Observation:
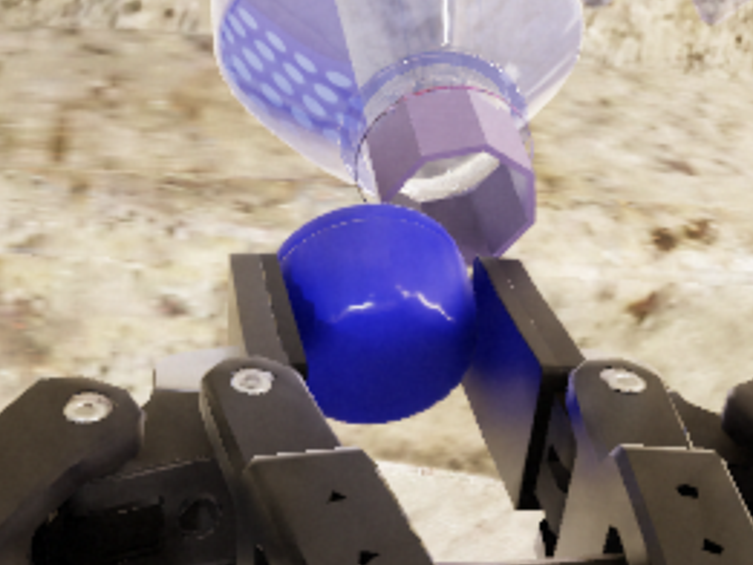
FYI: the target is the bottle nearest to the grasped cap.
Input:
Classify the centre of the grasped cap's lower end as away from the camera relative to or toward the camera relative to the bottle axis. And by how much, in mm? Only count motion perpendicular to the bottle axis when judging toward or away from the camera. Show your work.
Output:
Leading end at [362, 274], bottle at [459, 211]
Gap along the axis ≈ 4.9 mm
Pushed straight on, it lands at [358, 254]
Its miss has a component of 16.7 px away from the camera
Scale that way ≈ 4.68 px/mm
Offset = 16.7 / 4.68 = 3.6 mm
=> Away, 3.6 mm
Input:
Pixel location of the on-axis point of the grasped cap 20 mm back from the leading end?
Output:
[381, 368]
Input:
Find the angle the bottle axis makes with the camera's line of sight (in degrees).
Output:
42 deg
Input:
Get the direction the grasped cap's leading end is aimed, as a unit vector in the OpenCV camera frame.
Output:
[-0.01, -0.69, 0.72]
